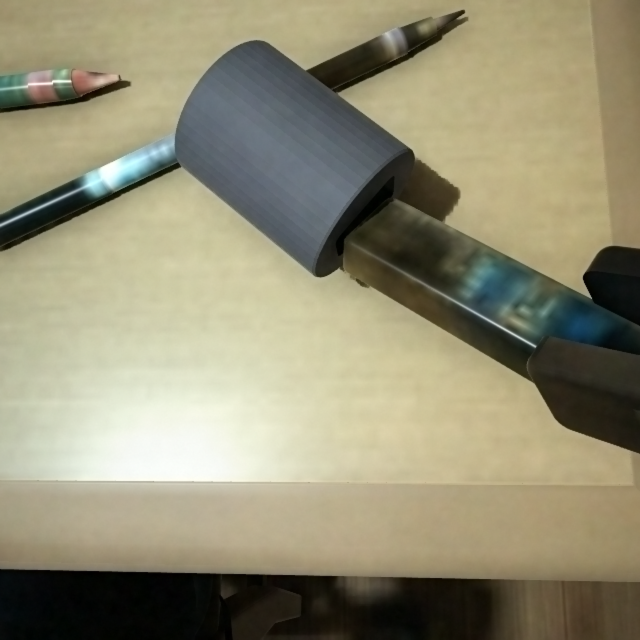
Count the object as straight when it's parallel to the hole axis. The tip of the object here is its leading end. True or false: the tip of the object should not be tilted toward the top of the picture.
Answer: False
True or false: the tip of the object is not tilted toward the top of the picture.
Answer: True
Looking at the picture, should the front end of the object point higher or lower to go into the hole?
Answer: higher
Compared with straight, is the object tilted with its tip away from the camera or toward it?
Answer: It's tilted with its tip away from the camera.
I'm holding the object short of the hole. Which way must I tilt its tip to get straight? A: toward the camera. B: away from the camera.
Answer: A
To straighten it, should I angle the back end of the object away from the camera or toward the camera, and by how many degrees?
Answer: Away from the camera, 11 degrees
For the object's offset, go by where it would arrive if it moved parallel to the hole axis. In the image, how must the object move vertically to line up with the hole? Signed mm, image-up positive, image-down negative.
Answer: +2.7 mm
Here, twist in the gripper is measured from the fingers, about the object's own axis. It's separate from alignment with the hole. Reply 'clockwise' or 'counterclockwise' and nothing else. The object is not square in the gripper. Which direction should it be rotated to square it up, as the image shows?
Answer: counterclockwise
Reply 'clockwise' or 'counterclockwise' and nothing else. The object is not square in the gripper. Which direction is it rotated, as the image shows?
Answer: clockwise
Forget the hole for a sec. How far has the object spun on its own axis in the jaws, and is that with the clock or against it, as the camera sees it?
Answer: 12 degrees with the clock
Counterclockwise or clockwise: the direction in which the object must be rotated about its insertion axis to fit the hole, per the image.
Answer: counterclockwise
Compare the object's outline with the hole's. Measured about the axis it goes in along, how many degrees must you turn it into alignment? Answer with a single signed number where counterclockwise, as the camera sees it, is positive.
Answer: +23 degrees
